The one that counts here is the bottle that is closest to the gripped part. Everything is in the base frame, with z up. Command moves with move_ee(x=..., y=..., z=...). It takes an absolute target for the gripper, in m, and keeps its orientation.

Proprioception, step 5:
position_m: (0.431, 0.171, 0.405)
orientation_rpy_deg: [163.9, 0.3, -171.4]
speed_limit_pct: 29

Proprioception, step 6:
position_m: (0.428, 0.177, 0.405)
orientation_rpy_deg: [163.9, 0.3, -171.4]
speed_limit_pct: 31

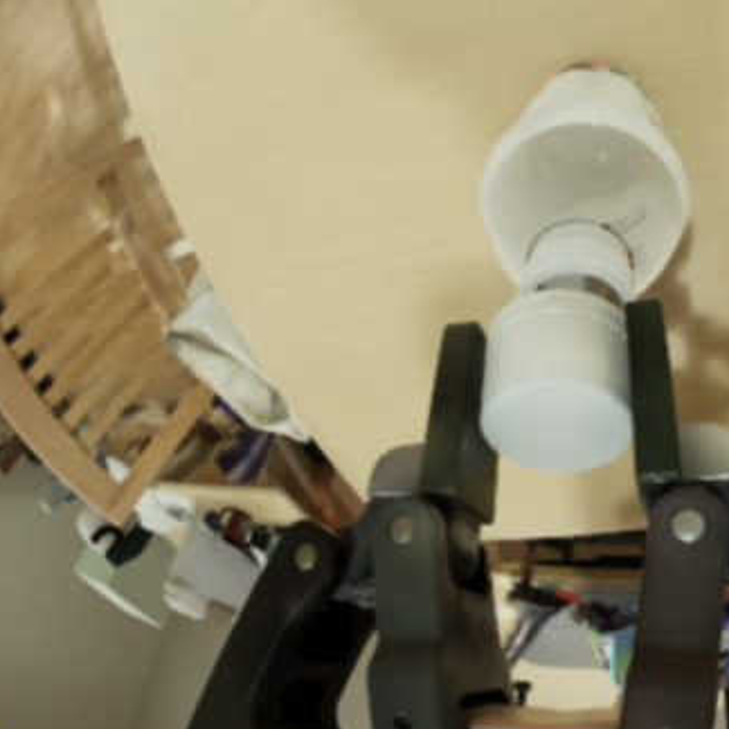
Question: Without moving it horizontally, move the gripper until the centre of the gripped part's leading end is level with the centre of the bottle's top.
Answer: move_ee(x=0.428, y=0.177, z=0.403)

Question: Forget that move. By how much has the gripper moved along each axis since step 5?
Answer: (-0.003, 0.006, 0.000)

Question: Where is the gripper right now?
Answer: (0.428, 0.177, 0.405)

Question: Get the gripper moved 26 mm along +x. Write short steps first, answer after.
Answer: Now at (0.428, 0.177, 0.405)
Move by (0.026, 0.000, 0.000)
x: 0.428 + 0.026 = 0.454
y: 0.177 + 0.000 = 0.177
z: 0.405 + 0.000 = 0.405
Answer: move_ee(x=0.454, y=0.177, z=0.405)
